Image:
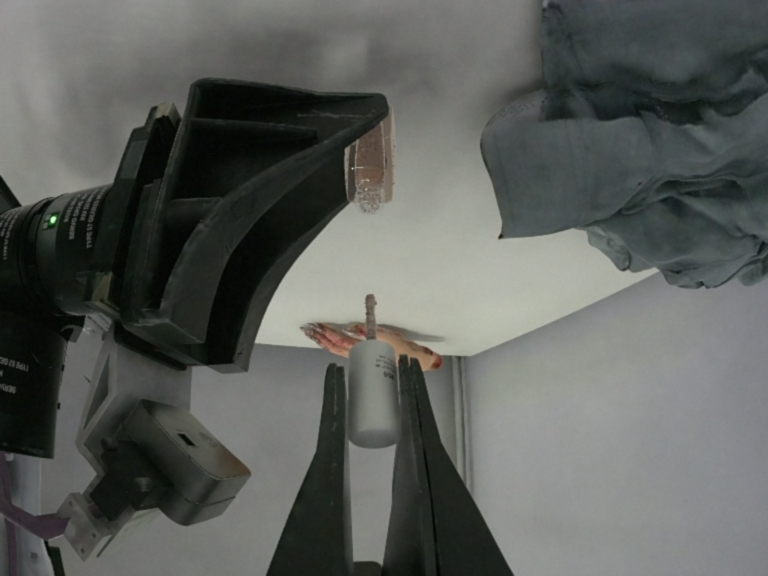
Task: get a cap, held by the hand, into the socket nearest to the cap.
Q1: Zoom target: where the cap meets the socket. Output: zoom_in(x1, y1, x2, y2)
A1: zoom_in(240, 150, 480, 390)
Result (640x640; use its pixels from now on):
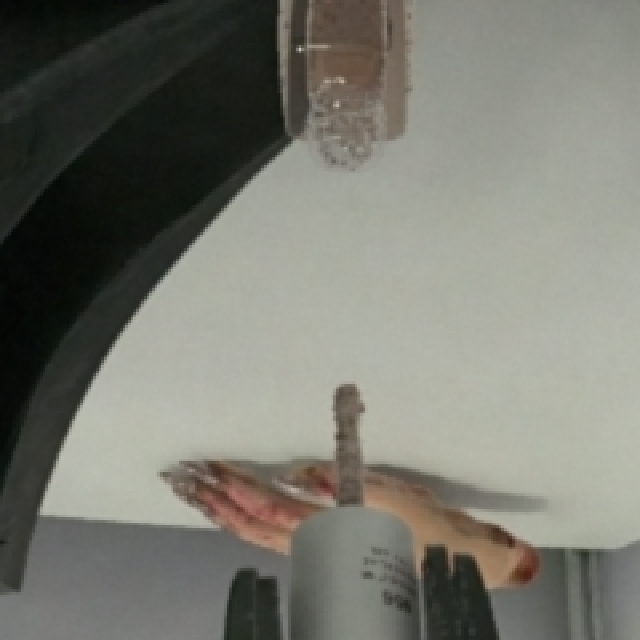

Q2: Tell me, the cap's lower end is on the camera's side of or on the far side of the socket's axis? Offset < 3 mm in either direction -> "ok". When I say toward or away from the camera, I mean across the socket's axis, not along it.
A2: ok

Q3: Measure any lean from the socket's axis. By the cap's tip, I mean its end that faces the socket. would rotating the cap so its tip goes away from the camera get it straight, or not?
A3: no

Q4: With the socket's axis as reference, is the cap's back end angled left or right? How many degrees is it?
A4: right, 0.8°
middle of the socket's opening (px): (345, 156)
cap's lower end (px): (347, 387)
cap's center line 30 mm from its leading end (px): (353, 576)
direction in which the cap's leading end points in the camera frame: [-0.05, -0.70, 0.71]
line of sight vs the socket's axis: 57.0°
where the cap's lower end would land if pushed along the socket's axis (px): (345, 162)
